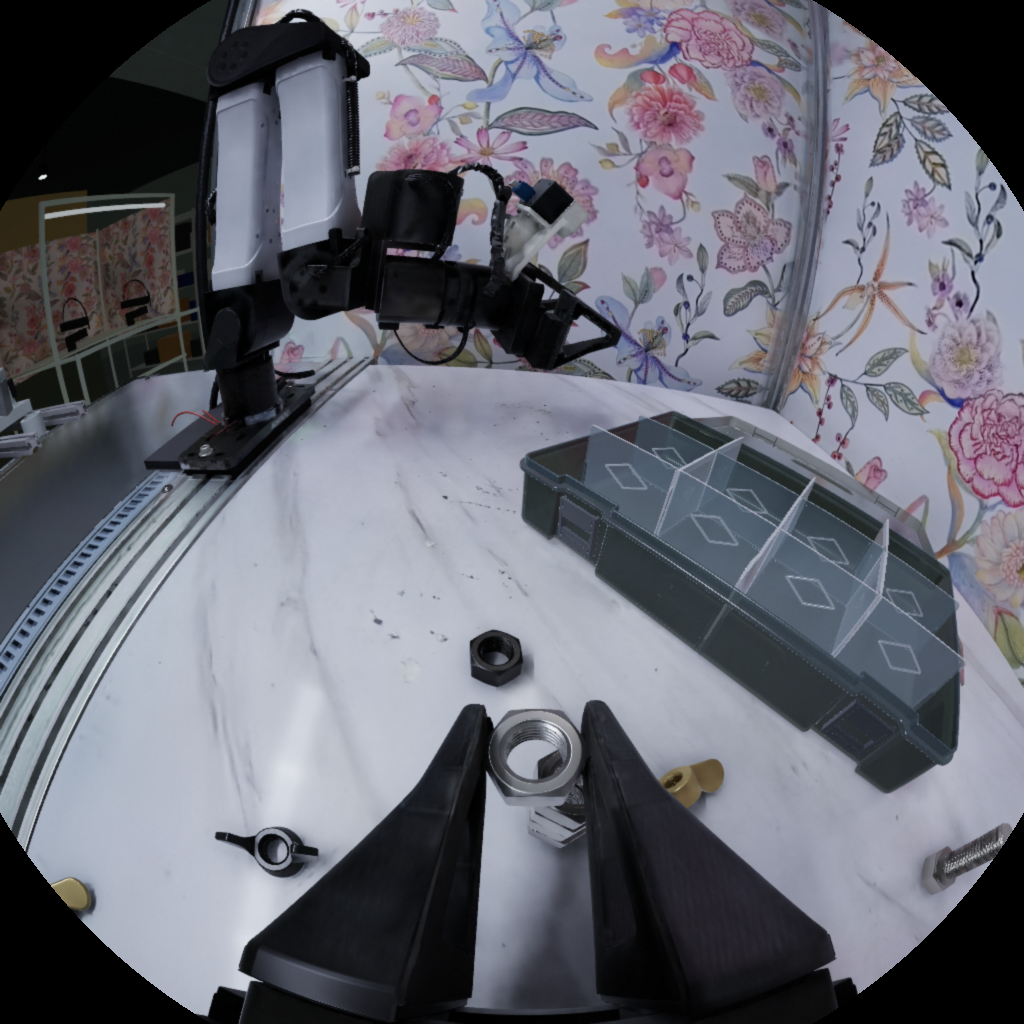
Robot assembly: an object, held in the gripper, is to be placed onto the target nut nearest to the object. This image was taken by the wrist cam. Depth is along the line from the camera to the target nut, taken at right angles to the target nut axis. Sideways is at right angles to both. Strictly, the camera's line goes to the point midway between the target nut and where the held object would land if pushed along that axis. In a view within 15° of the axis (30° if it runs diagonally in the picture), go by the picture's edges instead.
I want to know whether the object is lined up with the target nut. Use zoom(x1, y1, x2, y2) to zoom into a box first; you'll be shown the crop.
zoom(270, 630, 610, 970)
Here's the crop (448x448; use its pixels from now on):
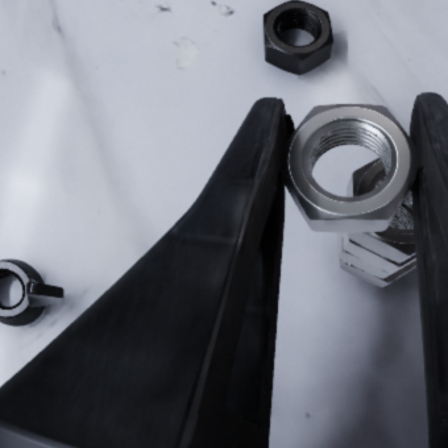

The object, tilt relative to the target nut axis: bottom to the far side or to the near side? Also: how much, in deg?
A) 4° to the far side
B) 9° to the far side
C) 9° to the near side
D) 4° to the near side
A

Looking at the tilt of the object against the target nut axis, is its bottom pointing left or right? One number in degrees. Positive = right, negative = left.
5

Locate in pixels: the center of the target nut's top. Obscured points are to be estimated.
(406, 196)

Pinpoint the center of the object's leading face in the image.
(348, 178)

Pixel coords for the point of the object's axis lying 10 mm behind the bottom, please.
(349, 162)

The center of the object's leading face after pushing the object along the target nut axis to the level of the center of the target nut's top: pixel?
(342, 194)
